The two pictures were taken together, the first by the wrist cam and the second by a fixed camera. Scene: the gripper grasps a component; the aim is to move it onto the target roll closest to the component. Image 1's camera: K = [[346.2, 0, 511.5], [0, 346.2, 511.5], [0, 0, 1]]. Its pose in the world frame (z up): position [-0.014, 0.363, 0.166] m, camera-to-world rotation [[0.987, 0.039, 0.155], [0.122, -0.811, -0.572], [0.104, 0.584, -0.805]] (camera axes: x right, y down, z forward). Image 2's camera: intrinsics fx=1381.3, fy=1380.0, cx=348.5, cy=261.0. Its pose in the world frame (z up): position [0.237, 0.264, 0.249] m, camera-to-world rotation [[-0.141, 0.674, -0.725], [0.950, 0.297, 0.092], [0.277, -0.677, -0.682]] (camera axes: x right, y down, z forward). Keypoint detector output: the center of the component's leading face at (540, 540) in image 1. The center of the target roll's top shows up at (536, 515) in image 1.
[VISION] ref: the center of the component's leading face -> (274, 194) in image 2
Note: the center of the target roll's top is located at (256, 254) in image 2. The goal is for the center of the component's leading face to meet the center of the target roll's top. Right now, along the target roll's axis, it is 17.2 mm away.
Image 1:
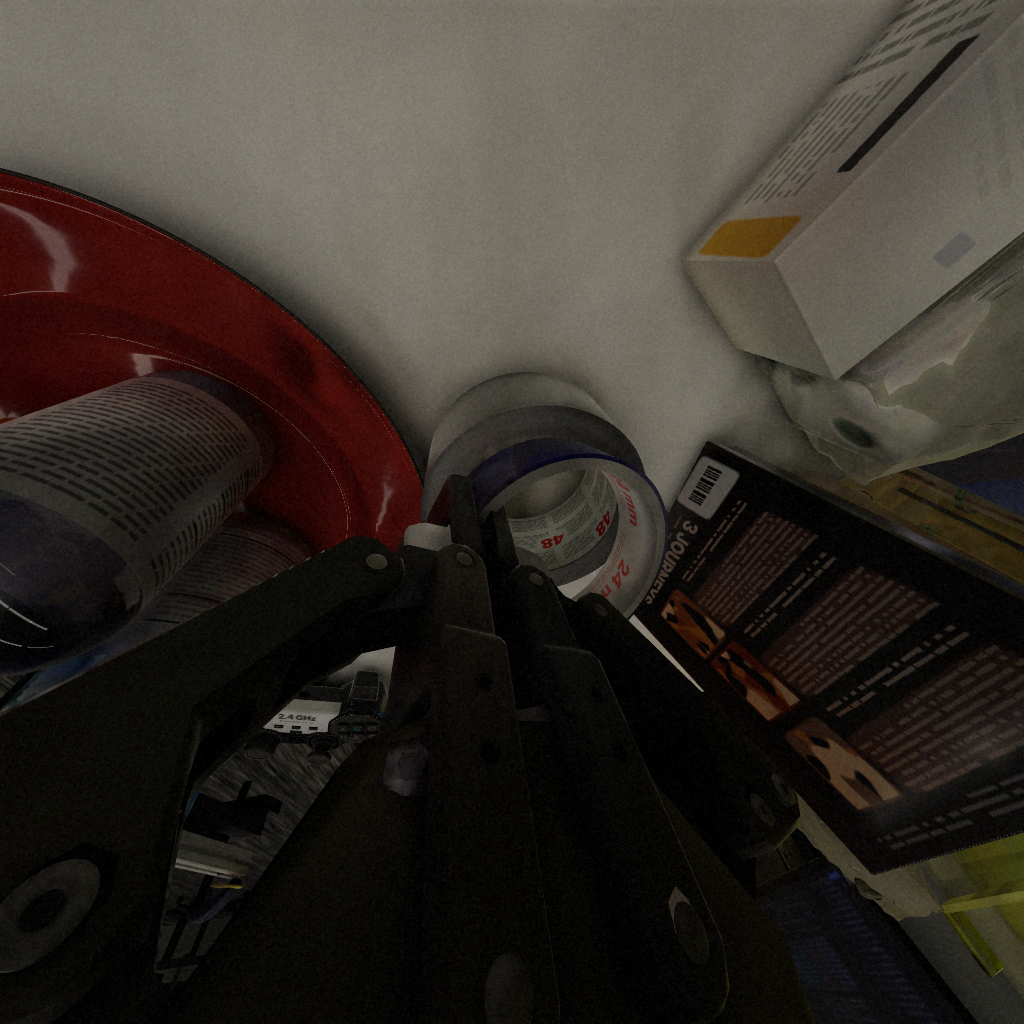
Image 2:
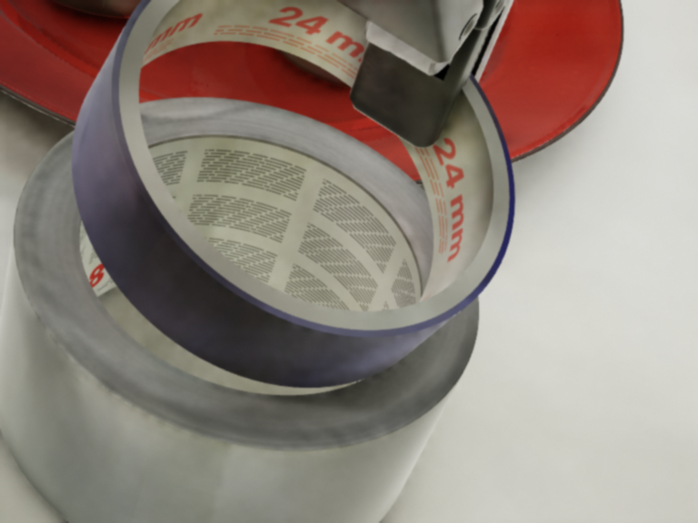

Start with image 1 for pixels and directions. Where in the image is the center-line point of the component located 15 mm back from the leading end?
(555, 558)
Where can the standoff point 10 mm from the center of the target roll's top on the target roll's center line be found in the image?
(539, 529)
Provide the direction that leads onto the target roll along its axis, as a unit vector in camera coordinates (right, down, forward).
[-0.10, -0.58, 0.81]
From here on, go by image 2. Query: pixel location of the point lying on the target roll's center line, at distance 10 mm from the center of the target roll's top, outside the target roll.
(267, 222)
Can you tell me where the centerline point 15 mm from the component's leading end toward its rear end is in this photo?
(304, 158)
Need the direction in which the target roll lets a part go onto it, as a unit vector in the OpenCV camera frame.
[-0.28, 0.68, 0.68]
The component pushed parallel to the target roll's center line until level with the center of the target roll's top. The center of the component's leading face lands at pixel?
(255, 250)
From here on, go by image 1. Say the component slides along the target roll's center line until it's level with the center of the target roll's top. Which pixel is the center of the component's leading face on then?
(534, 516)
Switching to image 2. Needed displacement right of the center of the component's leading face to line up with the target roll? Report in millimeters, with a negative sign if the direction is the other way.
1
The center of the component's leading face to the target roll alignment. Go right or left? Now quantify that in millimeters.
1 mm right
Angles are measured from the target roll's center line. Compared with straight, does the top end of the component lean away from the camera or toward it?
toward
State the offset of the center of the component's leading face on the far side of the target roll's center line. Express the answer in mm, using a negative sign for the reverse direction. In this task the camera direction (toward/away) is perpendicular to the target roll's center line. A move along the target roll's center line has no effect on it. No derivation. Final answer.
1
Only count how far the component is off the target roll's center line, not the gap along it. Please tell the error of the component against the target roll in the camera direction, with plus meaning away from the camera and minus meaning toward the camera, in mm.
+1 mm
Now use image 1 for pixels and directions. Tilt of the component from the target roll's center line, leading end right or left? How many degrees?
15.6° left
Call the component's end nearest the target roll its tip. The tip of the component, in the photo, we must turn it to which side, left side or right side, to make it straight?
right
